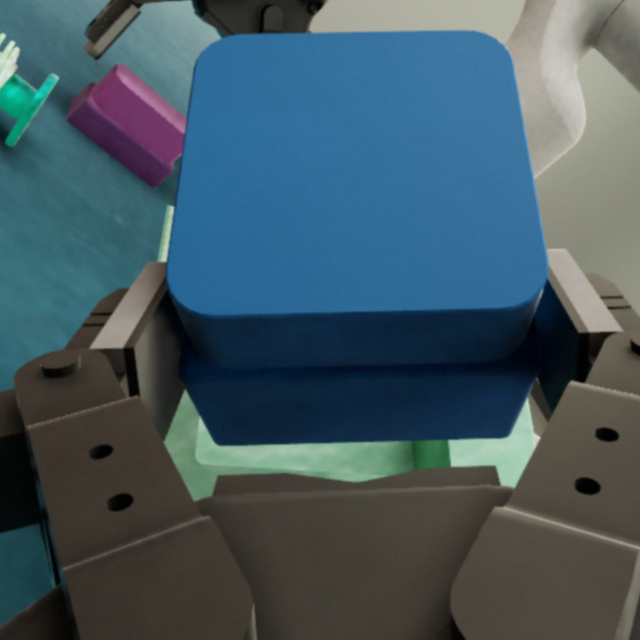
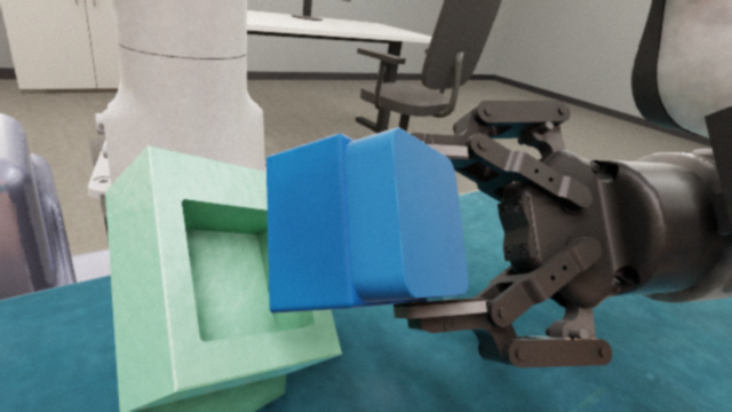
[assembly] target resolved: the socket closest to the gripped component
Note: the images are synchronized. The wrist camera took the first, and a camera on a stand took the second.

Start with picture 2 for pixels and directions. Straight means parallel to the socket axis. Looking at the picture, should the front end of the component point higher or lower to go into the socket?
lower
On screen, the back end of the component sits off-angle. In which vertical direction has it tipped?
Down
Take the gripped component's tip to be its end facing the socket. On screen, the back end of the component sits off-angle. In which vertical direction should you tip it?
Up
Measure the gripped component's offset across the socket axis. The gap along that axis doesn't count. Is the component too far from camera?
Yes
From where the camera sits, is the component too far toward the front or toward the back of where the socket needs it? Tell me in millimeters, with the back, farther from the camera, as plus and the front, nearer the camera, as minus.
+8 mm
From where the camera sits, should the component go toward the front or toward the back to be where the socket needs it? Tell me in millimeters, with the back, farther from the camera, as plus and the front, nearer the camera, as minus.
-8 mm
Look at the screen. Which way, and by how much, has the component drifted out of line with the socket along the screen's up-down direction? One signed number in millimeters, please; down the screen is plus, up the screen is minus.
+4 mm
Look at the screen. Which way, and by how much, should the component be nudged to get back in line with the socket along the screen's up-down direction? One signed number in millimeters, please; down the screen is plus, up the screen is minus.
-4 mm
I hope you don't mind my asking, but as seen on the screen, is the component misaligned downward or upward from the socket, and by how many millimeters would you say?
Downward, 4 mm
